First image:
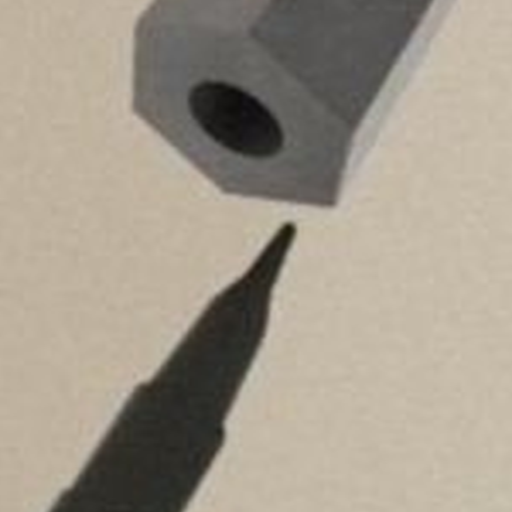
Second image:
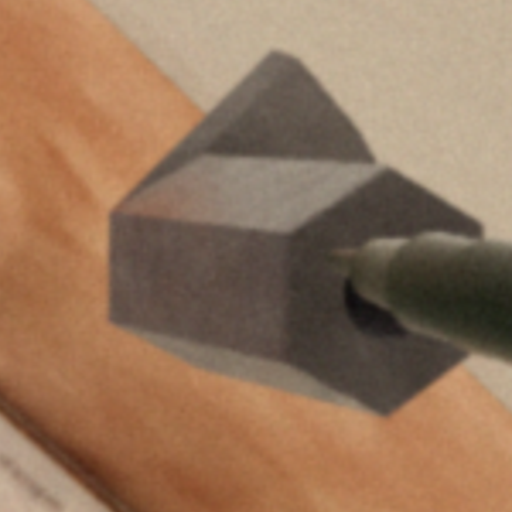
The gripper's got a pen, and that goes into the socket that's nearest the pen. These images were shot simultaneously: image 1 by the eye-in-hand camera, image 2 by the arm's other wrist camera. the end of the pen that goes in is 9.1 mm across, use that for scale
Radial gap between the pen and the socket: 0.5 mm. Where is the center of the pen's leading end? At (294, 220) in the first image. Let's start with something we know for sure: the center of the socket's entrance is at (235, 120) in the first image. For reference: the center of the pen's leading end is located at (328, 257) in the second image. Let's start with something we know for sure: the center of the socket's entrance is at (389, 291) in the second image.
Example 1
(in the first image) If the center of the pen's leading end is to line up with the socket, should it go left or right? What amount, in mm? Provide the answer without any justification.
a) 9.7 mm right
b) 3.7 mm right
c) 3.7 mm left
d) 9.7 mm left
d
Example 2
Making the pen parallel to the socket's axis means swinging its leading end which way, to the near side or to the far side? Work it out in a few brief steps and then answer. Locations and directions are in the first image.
If it were straight, the pen would be seen about 59° from end-on
It's seen about 57° from end-on
Its back end leans 59 - 57 = 2° to the near side, so its leading end points to the far side
Final answer: Near side
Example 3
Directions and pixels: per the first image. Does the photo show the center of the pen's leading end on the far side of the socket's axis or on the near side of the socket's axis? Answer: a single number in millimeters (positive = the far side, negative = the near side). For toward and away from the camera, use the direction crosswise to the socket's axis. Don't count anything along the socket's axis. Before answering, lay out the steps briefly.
The first image: leading end at (294, 220), socket at (235, 120)
The second image: leading end at (328, 257), socket at (389, 291)
Let g be the gap along the axis, d the offset away from the first image's camera, and s the offset to the right in the first image
s ≈ 9.7 mm
In the first image it looks 4.7 mm out along the axis: 0.84 g + 0.54 d - 0.02 s = 4.7
In the second image it looks -2.4 mm across the axis (down is positive): -1.0 d - 0.01 s = -2.4
Solving: g = 4.3 mm, d = 2.3 mm
Final answer: 2.3
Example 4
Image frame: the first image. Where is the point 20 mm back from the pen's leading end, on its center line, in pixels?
(194, 388)
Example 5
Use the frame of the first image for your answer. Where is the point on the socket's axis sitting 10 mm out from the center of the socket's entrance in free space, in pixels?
(182, 197)
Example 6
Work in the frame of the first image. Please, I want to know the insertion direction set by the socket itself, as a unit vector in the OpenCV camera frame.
[0.49, -0.64, 0.59]
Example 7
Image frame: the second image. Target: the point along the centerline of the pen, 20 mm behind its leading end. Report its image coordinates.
(416, 278)
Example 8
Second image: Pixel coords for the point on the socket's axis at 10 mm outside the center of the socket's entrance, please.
(434, 298)
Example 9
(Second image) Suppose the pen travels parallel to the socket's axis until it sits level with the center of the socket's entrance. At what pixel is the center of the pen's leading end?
(309, 255)
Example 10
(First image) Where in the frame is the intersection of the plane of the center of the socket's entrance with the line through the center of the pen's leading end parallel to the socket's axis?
(315, 186)
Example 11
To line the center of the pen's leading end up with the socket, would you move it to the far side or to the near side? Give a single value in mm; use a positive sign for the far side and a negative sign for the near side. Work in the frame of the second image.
9.7
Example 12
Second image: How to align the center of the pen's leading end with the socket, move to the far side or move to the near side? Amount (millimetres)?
9.7 mm to the far side
